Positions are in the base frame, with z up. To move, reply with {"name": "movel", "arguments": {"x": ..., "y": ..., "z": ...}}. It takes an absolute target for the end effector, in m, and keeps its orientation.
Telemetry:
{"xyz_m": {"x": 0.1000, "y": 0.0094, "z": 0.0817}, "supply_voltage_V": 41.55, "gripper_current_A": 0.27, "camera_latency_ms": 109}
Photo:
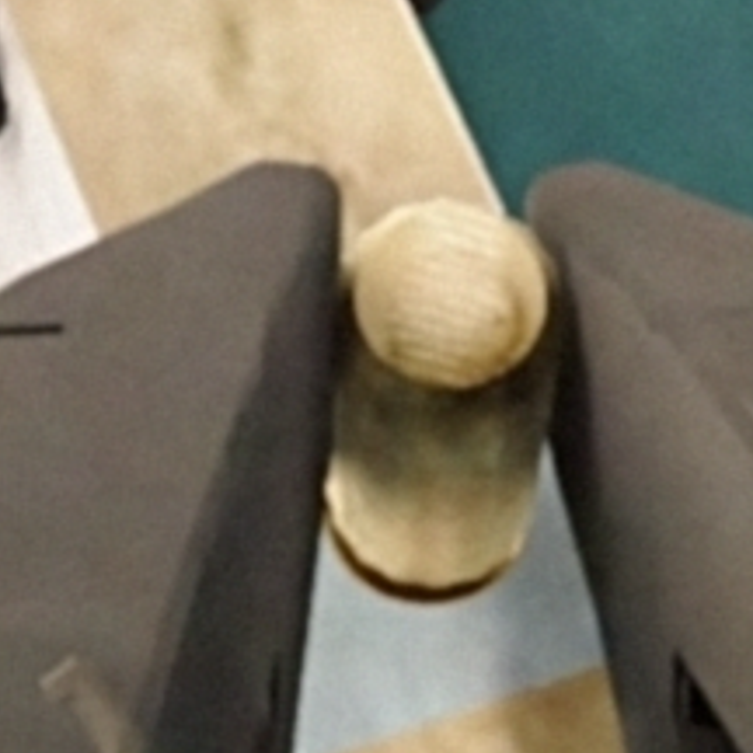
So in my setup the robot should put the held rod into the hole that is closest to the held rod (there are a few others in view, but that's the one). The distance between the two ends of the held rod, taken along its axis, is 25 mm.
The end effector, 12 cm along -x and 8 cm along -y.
{"name": "movel", "arguments": {"x": -0.0200, "y": -0.0706, "z": 0.0817}}
